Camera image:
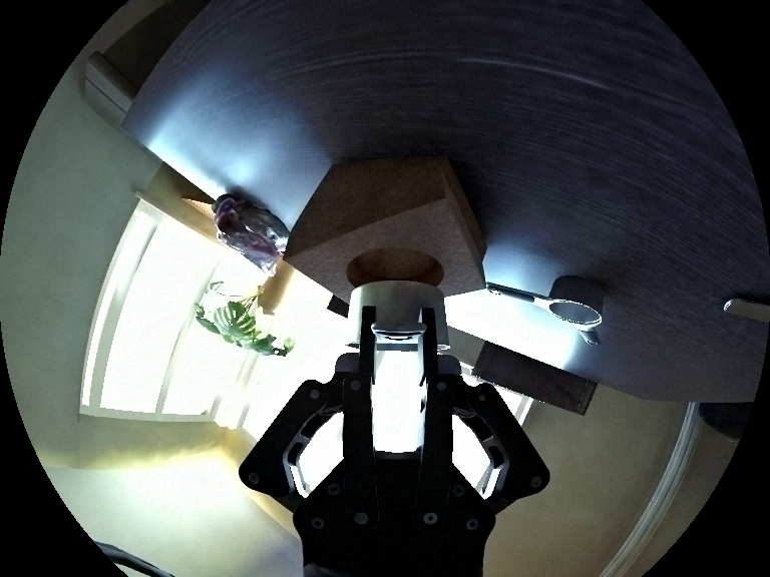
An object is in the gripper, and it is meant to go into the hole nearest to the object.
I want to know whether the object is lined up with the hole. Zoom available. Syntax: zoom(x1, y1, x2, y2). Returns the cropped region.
zoom(310, 230, 490, 410)
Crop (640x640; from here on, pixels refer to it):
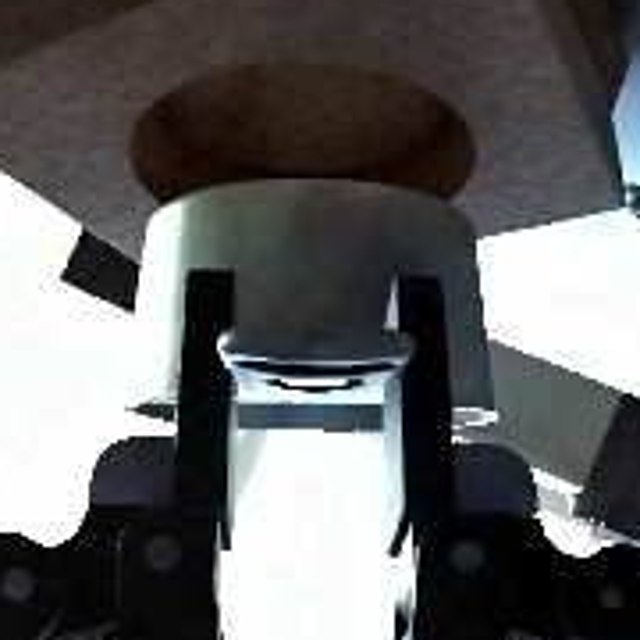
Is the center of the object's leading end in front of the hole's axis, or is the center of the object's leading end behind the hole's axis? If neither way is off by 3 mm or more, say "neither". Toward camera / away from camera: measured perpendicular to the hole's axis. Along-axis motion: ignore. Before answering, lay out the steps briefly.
Leading end at (311, 229), hole at (302, 166)
Gap along the axis ≈ 13.0 mm
Pushed straight in, it lands at (311, 182)
Its miss has a component of 16.1 px away from the viewer
Scale that way ≈ 2.08 px/mm
Offset = 16.1 / 2.08 = 7.7 mm
=> behind
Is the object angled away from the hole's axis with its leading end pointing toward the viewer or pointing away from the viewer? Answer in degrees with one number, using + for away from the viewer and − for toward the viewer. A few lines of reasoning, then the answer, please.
If it were straight, the object would be seen about 63° from end-on
It's seen about 74° from end-on
Its rear end leans 74 - 63 = 11° away from the viewer, so its leading end points toward the viewer
=> -11
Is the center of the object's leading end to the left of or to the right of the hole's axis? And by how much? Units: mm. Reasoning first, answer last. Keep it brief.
Leading end at (311, 229), hole at (302, 166)
Gap along the axis ≈ 13.0 mm
Pushed straight in, it lands at (311, 182)
Its miss has a component of 9.8 px to the right
Scale that way ≈ 4.11 px/mm
Offset = 9.8 / 4.11 = 2.4 mm
=> right, 2.4 mm
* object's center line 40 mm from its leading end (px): (308, 397)
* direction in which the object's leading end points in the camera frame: [0.03, -0.95, 0.30]
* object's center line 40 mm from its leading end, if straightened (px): (309, 390)
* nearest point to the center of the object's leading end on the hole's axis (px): (301, 214)
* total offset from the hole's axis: 8.1 mm
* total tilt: 11°
